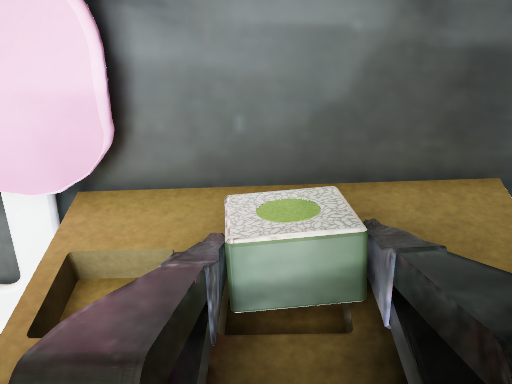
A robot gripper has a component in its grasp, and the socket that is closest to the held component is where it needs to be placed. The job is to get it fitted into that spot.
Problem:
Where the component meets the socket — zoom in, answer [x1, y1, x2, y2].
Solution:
[160, 114, 430, 384]
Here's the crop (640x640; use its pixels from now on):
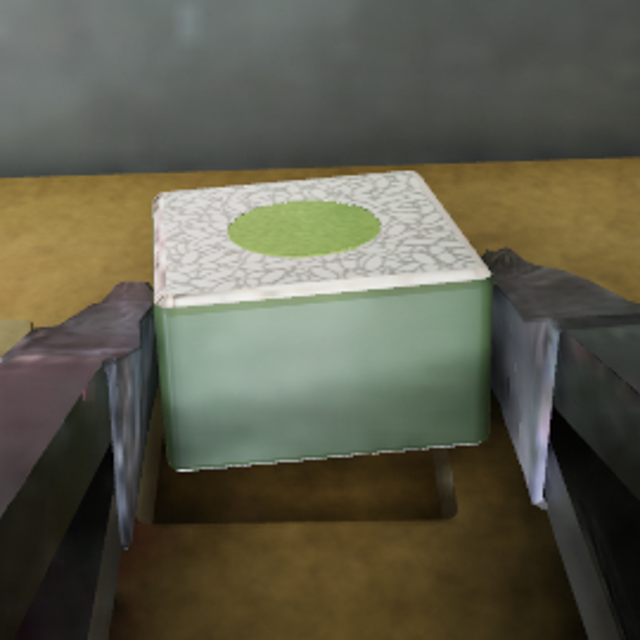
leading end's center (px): (309, 376)
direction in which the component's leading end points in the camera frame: [0.05, 0.92, 0.39]

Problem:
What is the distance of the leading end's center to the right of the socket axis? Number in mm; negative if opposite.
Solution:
2.4

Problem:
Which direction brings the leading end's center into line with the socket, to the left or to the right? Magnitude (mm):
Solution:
left, 2.4 mm
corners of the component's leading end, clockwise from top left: (160, 319), (422, 296), (492, 446), (168, 476)
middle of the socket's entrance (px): (292, 407)
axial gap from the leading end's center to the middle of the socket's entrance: 5.5 mm

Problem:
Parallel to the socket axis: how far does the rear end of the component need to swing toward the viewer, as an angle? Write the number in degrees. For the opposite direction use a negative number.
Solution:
11.6

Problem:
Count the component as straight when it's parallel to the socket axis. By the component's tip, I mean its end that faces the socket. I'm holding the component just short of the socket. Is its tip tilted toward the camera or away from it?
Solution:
Toward the camera.
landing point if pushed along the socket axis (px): (310, 406)

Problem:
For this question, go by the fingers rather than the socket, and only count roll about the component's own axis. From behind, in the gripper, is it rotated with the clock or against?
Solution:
against

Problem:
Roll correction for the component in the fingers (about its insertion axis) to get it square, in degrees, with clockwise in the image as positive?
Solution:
5.2°
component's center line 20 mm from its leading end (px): (305, 236)

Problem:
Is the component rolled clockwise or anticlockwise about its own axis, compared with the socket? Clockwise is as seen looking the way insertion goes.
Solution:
anticlockwise

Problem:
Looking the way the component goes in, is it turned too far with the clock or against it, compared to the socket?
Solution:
Against it
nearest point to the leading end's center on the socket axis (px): (291, 377)
